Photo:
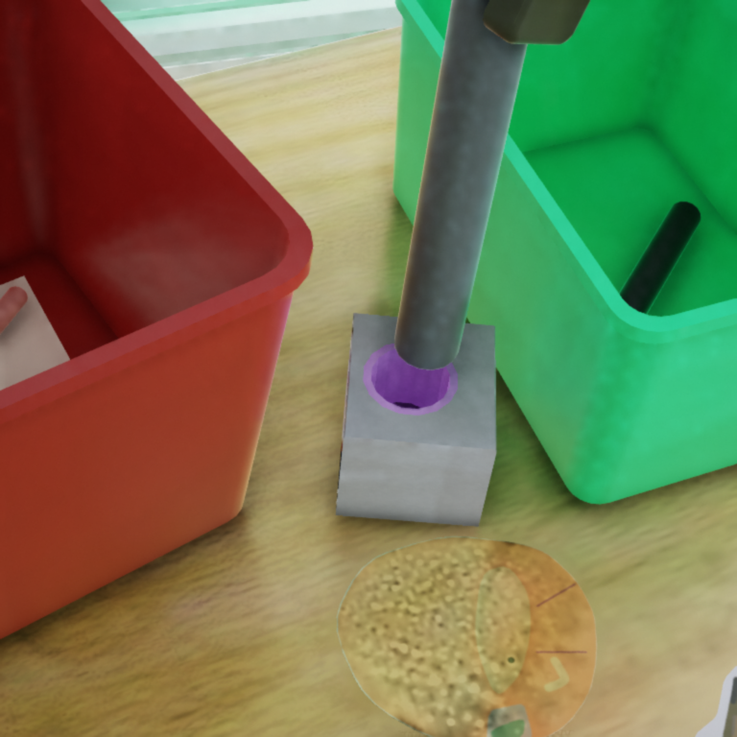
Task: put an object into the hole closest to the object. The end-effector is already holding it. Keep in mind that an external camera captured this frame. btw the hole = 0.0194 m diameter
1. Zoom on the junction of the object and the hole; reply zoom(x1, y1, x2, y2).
zoom(260, 150, 600, 490)
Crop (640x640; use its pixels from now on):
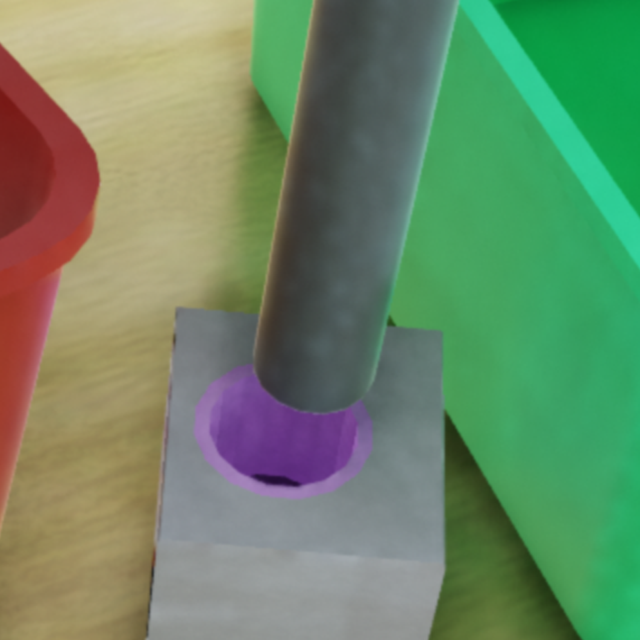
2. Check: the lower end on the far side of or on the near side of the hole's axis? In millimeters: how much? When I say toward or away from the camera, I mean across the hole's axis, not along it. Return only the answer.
far side, 3 mm
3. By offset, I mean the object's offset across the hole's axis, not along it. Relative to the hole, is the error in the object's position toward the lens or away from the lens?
Away from the lens
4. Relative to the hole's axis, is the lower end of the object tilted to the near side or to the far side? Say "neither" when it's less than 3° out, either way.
neither
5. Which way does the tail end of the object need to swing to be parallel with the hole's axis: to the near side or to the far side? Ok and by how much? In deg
near side, 1°
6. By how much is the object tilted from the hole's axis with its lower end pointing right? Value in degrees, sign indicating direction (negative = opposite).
-1
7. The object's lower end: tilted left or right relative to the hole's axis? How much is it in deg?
left, 1°
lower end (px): x=312, y=373
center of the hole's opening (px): x=283, y=428
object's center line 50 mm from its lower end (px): x=368, y=88
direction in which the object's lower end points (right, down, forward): [-0.10, 0.65, 0.75]
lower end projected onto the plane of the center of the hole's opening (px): x=305, y=414
